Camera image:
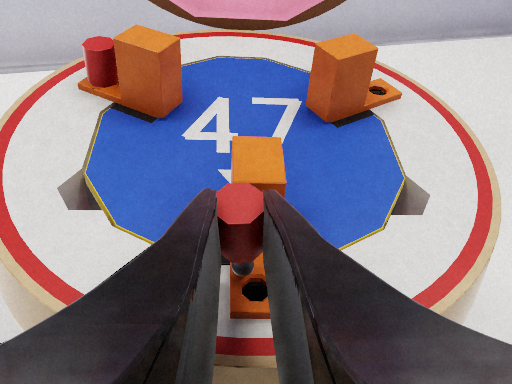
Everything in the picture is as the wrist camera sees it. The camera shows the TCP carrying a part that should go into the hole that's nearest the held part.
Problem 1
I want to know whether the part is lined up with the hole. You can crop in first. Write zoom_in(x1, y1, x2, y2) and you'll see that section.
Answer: zoom_in(150, 180, 330, 360)
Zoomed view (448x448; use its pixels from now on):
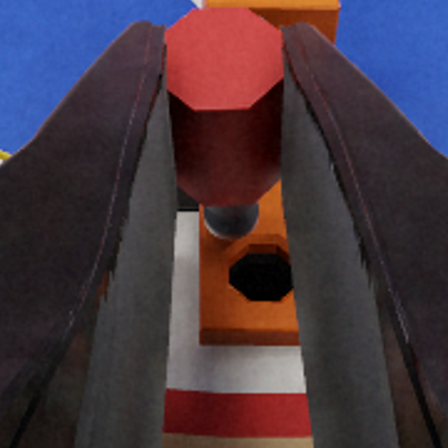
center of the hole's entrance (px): (263, 268)
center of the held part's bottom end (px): (232, 232)
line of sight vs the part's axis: 30.3°
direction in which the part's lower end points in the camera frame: [0.02, 0.63, 0.77]
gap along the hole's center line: 1.2 mm
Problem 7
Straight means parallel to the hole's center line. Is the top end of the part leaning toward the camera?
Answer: Yes
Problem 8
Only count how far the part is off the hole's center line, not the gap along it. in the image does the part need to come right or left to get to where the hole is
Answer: right
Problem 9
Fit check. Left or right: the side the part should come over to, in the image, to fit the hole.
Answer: Right
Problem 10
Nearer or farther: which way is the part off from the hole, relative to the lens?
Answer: Farther
